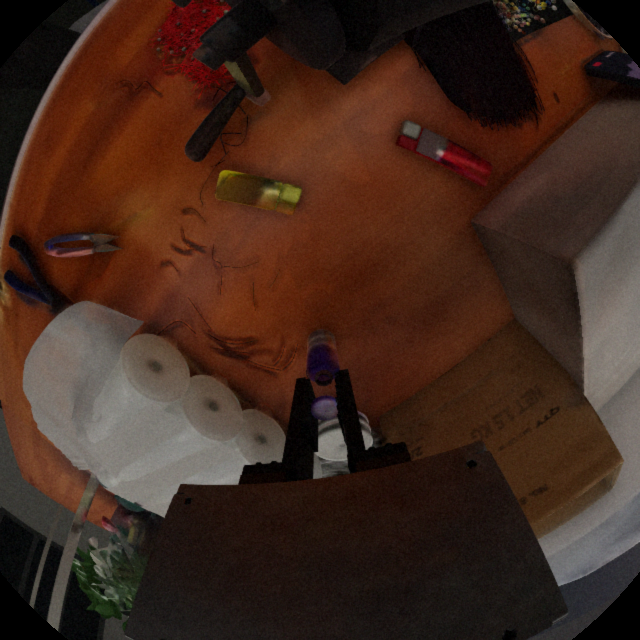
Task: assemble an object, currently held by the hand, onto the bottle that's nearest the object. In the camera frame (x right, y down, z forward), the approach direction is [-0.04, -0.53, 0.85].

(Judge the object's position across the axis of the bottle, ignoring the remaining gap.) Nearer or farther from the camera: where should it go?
farther

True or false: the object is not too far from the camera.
True

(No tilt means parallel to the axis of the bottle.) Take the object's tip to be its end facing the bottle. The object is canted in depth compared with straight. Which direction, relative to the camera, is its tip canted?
Away from the camera

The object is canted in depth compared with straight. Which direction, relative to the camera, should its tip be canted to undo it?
Toward the camera

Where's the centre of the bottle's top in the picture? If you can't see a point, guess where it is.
x=323, y=380

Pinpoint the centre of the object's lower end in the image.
x=325, y=404

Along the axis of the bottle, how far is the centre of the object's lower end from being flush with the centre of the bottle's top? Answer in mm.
29.7 mm

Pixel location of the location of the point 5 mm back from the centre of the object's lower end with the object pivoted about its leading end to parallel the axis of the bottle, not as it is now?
x=325, y=410

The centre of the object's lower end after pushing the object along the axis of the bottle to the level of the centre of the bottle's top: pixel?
x=322, y=373
